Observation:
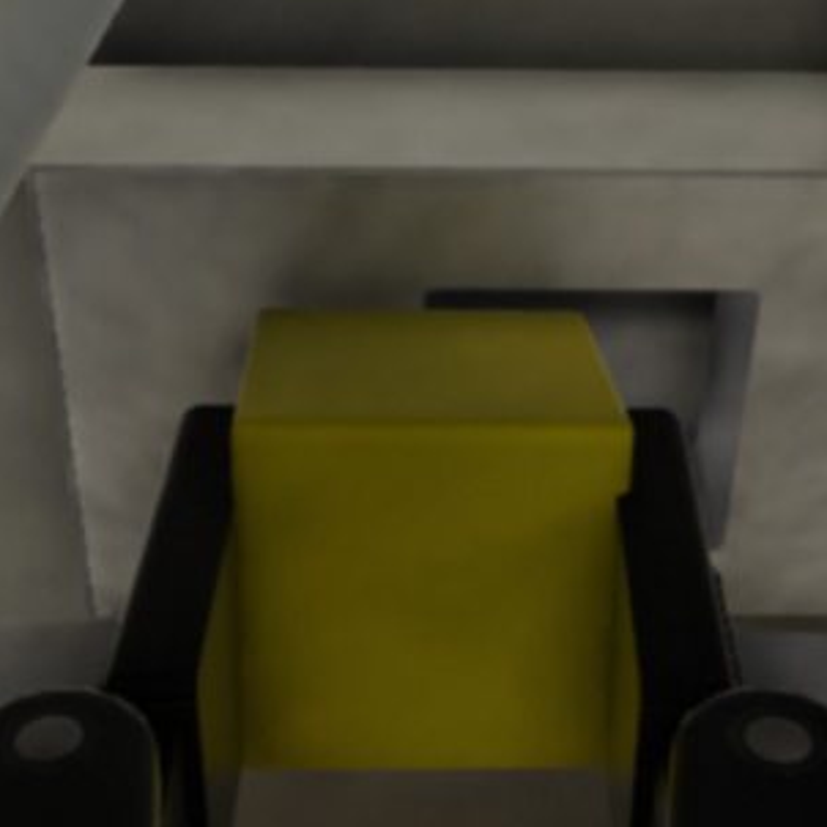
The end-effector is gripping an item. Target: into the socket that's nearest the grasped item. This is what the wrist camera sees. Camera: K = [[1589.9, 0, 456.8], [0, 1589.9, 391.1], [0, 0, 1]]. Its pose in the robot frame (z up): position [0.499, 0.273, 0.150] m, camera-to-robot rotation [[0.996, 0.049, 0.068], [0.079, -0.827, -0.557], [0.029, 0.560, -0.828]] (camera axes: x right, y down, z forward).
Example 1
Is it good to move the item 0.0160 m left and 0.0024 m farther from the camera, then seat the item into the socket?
No. That move goes the wrong way. Swing the item's back end 3° left and 14° farther from the camera, pivoting on its leading end. Move the item 0.0160 m right and 0.0024 m farther from the camera. Then push it straight in.
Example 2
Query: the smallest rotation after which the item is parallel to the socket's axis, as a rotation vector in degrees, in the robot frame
[15, 0, 0]
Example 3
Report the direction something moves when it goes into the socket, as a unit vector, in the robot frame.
[0.00, 0.00, -1.00]
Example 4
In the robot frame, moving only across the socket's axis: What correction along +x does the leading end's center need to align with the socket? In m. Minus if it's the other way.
0.0162
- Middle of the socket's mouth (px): (581, 428)
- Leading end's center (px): (418, 458)
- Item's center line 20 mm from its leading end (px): (426, 549)
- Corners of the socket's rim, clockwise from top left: (423, 288), (761, 290), (722, 551), (420, 552)
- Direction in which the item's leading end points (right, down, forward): [-0.06, -0.34, 0.94]
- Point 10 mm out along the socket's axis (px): (592, 490)
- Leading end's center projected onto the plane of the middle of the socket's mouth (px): (417, 422)
